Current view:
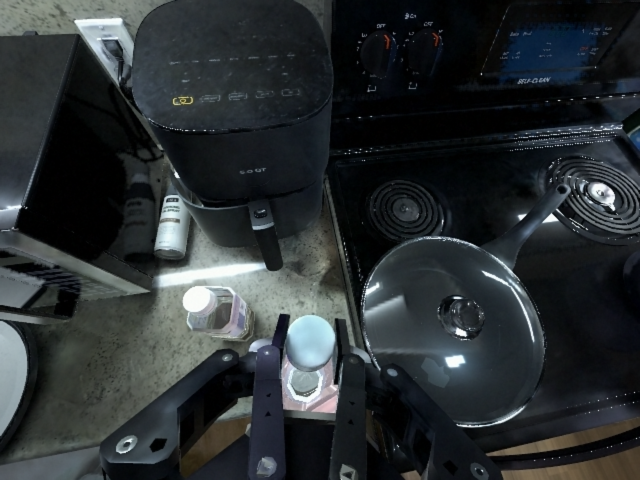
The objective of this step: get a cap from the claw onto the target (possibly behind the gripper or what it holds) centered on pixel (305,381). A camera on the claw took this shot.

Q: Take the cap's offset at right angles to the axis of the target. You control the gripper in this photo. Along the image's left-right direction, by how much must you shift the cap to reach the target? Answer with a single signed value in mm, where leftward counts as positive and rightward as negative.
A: +2.3 mm
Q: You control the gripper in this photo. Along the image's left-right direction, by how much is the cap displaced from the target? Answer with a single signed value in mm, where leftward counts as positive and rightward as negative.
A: -2.3 mm
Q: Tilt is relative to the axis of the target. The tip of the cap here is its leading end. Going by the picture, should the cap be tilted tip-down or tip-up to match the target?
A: tip-up
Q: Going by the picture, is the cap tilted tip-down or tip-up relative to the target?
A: tip-down
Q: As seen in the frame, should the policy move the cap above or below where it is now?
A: Below
